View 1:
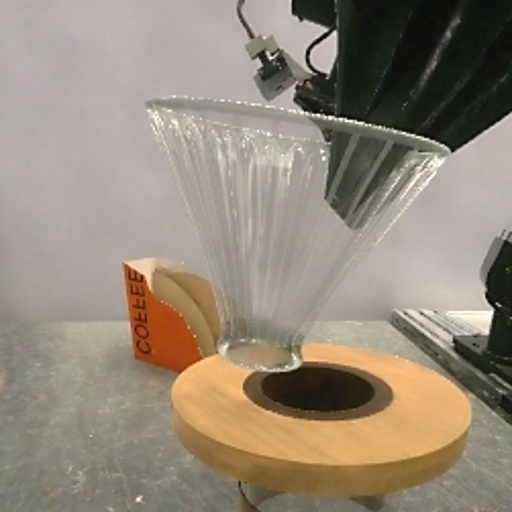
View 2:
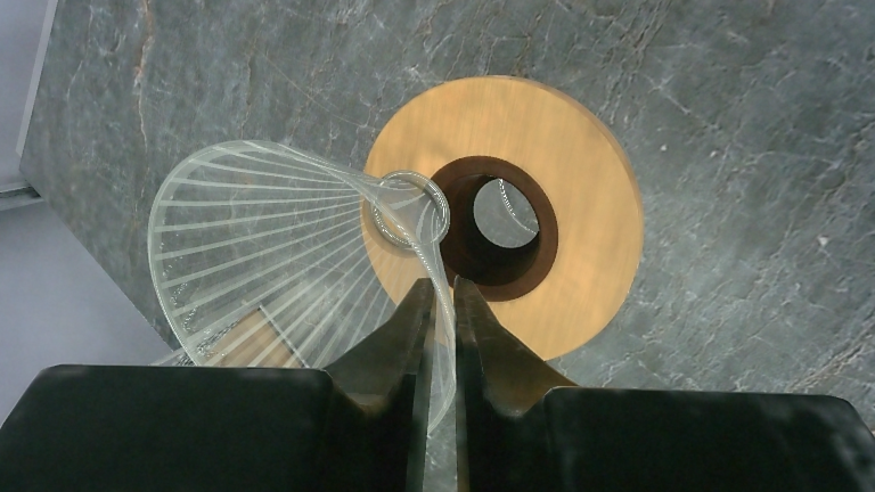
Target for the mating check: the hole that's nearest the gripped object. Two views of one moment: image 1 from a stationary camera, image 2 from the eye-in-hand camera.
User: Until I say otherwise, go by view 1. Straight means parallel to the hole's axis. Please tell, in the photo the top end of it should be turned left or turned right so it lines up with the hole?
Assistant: left

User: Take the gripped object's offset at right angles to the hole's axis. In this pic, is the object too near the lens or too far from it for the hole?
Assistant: Too near

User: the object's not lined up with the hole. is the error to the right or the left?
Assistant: to the left
